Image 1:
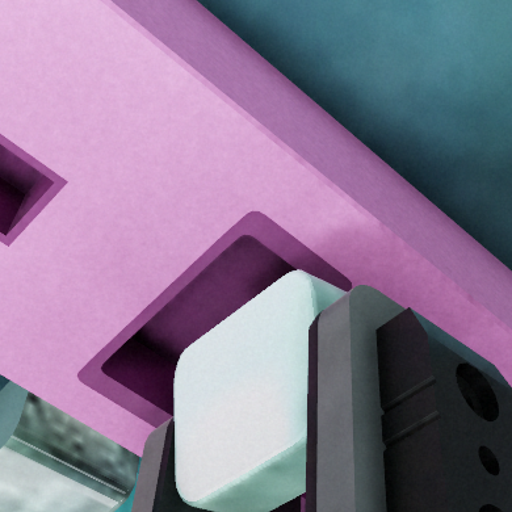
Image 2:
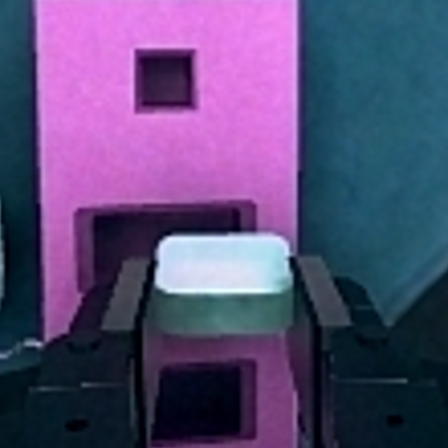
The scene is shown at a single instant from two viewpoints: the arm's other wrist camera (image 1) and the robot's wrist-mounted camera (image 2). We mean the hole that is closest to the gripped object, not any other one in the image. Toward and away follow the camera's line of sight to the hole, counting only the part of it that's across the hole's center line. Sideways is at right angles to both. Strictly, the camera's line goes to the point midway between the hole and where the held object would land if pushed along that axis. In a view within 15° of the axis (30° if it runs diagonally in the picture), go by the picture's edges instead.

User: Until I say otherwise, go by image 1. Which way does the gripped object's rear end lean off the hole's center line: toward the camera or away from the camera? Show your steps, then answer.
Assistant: If it were straight, the gripped object would be seen about 39° from end-on
It's seen about 56° from end-on
Its rear end leans 56 - 39 = 17° away from the camera, so its leading end points toward the camera
Final answer: Away
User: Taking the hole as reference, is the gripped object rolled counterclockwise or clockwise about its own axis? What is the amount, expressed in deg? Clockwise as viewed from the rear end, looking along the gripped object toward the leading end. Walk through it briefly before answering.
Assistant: Across its leading end, its midline runs from [233, 313] to [289, 336]
Matched to the hole, that would run from [234, 312] to [288, 337]
So it's rolled about 2° counterclockwise
Final answer: Counterclockwise, 2 deg
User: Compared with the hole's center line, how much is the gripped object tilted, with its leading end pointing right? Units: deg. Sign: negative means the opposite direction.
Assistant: -5
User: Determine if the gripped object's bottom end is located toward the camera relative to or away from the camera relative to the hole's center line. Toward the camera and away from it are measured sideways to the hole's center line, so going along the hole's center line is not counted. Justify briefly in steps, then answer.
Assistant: Image 1: leading end at [262, 325], hole at [210, 332]
Image 2: leading end at [222, 255], hole at [168, 246]
Let g be the gap along the axis, d the offset away from image 1's camera, and s the offset to the right in image 1
s ≈ 7.1 mm
In image 1 it looks -1.5 mm out along the axis: 0.64 g + 0.76 d - 0.03 s = -1.5
In image 2 it looks 9.8 mm across the axis (right is positive): -0.96 d + 0.28 s = 9.8
Solving: g = 7.7 mm, d = -8.1 mm
Final answer: Toward
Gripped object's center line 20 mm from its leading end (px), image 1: [272, 470]
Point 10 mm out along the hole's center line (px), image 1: [205, 381]
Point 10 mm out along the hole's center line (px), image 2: [173, 258]
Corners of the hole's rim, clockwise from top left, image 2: [91, 214], [241, 208], [241, 277], [93, 285]
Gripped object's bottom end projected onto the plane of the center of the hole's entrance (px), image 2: [216, 246]
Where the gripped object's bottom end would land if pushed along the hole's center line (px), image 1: [262, 289]
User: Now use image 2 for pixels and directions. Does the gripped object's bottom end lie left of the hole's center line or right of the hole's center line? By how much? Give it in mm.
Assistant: Right, 9.3 mm
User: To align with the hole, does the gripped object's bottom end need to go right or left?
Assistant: Left
